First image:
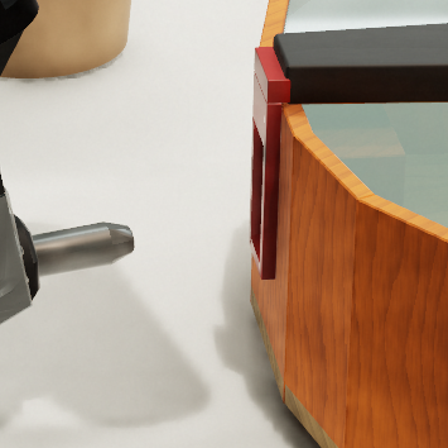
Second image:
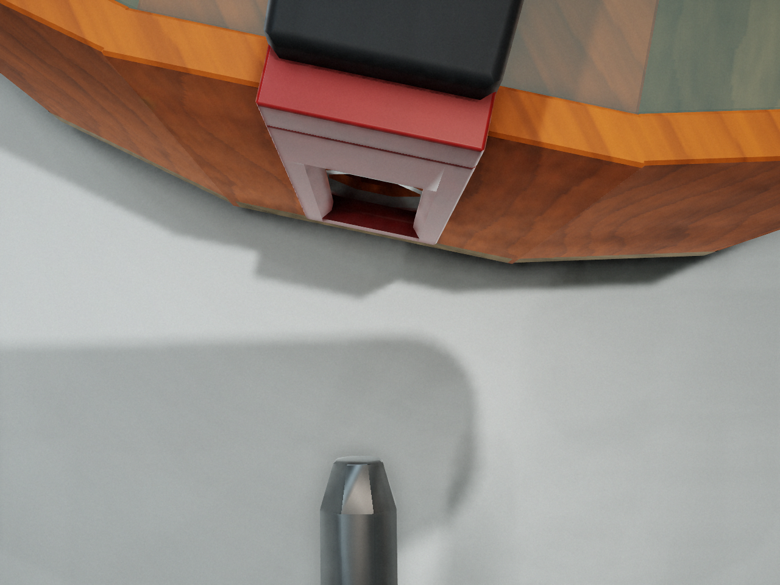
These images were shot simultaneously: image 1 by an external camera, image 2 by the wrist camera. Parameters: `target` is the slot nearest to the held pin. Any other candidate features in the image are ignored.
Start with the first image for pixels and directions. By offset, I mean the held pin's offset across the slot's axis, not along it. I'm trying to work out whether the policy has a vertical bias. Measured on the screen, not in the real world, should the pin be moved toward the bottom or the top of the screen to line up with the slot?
Top
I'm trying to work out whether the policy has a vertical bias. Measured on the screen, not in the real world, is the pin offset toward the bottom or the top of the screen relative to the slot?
Bottom
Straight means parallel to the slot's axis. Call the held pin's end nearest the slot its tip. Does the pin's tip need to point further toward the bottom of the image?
Yes
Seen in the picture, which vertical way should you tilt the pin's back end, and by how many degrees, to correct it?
Up, 7°
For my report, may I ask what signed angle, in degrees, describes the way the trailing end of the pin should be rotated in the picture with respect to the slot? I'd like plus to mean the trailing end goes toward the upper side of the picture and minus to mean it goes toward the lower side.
+7°
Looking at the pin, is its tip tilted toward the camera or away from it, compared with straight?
away
